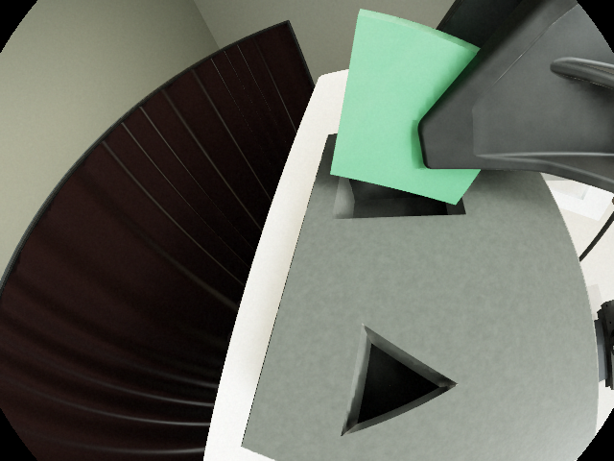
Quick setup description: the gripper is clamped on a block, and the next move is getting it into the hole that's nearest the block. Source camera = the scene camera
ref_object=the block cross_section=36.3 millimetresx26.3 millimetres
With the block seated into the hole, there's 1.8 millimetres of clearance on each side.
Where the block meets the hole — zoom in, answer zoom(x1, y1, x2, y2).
zoom(280, 0, 560, 280)
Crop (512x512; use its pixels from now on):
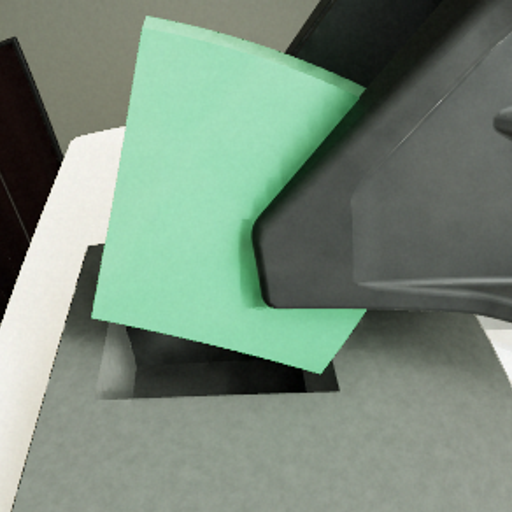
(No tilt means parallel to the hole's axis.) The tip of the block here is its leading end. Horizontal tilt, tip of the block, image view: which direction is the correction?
Right
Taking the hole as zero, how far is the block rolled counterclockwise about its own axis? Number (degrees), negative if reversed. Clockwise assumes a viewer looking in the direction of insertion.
+1
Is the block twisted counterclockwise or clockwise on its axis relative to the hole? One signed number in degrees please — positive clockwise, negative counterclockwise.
-1
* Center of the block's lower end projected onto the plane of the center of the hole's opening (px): (214, 329)
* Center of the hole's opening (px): (213, 330)
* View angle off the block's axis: 56°
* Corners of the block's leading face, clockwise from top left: (109, 225), (292, 273), (320, 374), (91, 318)
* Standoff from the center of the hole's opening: 0.9 cm
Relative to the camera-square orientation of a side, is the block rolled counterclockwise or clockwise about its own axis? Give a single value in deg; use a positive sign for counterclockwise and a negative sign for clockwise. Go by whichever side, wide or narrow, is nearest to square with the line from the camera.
+16
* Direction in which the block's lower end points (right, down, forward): [-0.07, 0.55, 0.83]
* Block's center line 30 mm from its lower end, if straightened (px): (178, 111)
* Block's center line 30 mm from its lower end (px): (272, 120)
